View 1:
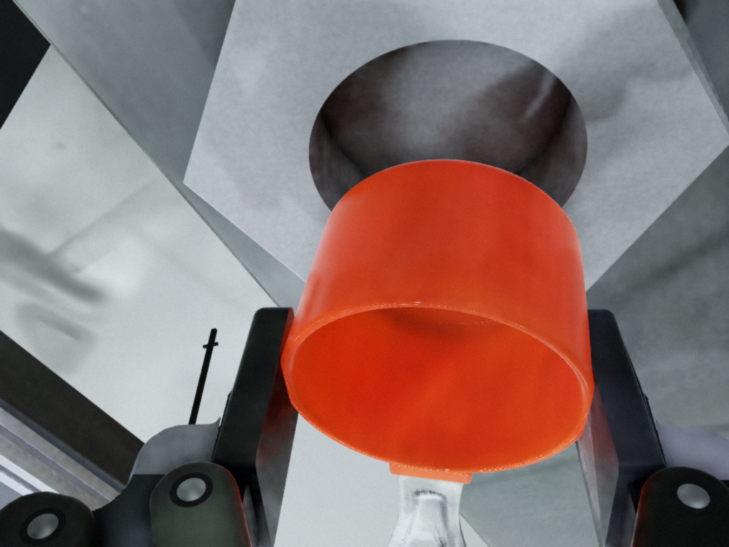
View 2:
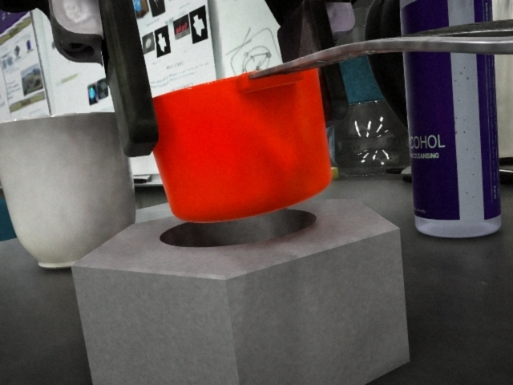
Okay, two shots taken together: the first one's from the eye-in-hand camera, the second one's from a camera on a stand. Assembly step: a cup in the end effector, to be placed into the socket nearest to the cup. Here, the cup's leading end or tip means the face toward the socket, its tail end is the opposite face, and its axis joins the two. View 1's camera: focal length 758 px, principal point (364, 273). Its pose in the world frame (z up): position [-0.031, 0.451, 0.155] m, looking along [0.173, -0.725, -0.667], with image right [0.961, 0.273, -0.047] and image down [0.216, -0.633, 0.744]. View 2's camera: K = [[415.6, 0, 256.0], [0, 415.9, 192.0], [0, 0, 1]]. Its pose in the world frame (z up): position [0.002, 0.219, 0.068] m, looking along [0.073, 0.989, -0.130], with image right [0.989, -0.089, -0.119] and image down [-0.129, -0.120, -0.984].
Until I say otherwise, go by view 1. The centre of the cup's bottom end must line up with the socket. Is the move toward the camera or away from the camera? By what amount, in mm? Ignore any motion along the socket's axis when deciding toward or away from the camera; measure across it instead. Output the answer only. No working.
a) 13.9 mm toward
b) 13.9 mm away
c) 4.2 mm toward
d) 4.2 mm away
a

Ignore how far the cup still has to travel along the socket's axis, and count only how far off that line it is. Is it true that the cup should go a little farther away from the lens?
No

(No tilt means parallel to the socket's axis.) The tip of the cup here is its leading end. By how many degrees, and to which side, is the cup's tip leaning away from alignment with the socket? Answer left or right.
7 degrees, right

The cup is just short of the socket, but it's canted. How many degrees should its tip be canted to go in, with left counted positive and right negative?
+7°
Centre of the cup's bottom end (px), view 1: (450, 249)
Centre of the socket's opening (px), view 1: (445, 162)
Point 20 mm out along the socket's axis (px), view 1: (448, 235)
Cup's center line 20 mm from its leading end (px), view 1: (440, 329)
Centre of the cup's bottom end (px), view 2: (253, 198)
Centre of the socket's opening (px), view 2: (238, 225)
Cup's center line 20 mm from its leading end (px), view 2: (239, 136)
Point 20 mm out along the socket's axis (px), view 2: (231, 167)
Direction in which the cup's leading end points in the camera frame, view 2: [0.21, 0.96, 0.19]
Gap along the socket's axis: 10.3 mm
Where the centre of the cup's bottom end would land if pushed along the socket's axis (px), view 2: (257, 230)
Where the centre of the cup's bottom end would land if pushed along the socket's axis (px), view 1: (448, 214)

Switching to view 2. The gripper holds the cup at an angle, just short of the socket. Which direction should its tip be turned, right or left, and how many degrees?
Left, 6 degrees

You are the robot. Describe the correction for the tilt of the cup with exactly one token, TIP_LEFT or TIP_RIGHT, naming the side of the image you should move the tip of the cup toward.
TIP_LEFT
